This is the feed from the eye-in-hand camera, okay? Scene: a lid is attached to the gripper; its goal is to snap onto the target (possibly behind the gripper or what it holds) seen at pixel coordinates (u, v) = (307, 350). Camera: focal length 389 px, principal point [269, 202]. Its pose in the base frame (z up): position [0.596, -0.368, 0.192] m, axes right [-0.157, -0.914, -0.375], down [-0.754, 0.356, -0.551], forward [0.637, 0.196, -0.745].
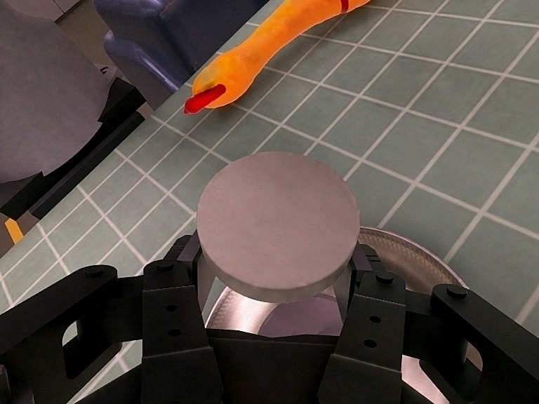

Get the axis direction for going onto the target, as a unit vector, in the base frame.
[0.00, 0.00, -1.00]
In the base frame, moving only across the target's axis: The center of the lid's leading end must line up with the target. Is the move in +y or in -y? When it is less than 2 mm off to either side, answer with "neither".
+y
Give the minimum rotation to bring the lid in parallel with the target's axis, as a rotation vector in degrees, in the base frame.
[-22, 6, 0]
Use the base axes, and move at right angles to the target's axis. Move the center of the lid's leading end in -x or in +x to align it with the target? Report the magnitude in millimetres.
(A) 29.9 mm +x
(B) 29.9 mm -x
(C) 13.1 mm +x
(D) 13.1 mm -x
B
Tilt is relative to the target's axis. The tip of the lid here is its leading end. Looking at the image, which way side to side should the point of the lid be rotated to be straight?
Right
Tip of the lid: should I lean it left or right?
Right.
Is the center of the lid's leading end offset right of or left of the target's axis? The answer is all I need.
Right
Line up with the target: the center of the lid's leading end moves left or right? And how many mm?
Left, 2.5 mm
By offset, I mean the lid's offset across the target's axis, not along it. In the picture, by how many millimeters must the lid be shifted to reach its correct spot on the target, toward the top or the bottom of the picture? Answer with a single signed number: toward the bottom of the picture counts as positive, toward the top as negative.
+30.8 mm
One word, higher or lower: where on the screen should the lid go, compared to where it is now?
lower
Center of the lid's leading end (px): [277, 229]
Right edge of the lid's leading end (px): [353, 229]
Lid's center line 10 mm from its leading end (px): [278, 213]
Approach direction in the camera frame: [0.38, 0.55, 0.75]
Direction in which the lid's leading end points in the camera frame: [-0.01, 0.57, 0.82]
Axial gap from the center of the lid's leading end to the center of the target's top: 37.1 mm
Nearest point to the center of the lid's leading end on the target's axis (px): [270, 317]
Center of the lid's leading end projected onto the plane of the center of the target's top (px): [309, 274]
